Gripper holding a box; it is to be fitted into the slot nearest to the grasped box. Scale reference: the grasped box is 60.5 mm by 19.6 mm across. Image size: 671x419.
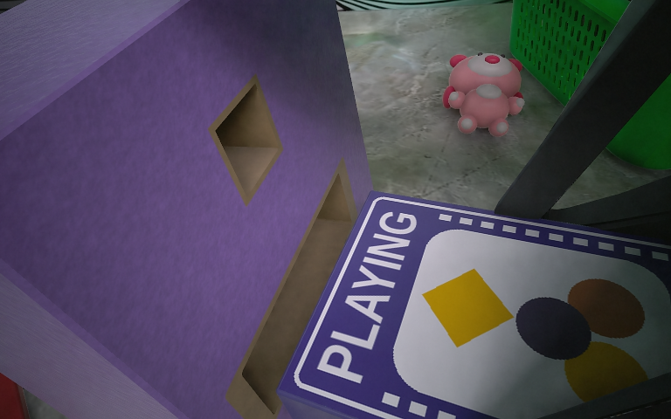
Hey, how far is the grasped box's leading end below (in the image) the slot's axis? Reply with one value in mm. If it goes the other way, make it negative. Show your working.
Leading end at (335, 294), slot at (309, 280)
Gap along the axis ≈ 7.6 mm
Pushed straight in, it lands at (309, 289)
Its miss has a component of 9.3 px down in the image
Scale that way ≈ 3.83 px/mm
Offset = 9.3 / 3.83 = 2.4 mm
Answer: 2.4
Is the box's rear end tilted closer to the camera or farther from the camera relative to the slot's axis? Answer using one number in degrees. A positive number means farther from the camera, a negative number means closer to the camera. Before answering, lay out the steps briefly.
If it were straight, the box would be seen about 70° from end-on
It's seen about 72° from end-on
Its rear end leans 72 - 70 = 2° farther from the camera, so its leading end points closer to the camera
Answer: 2
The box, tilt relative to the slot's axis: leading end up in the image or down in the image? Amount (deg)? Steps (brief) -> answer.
Leading end at (335, 294)
50 mm back along its center line: (547, 350)
If it were straight, that would be at (550, 330)
The difference has a component of 20.4 px down in the image
At about 4.74 px/mm, that's 20.4 / 4.74 = 4.3 mm
Its rear end leans asin(4.3 / 50) = 5° that way, so its leading end points up in the image
Answer: up, 5°
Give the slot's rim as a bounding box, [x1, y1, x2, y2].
[240, 172, 352, 415]
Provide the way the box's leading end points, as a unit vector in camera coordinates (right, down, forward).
[-0.92, -0.17, 0.36]
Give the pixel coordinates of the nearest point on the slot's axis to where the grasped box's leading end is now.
(336, 284)
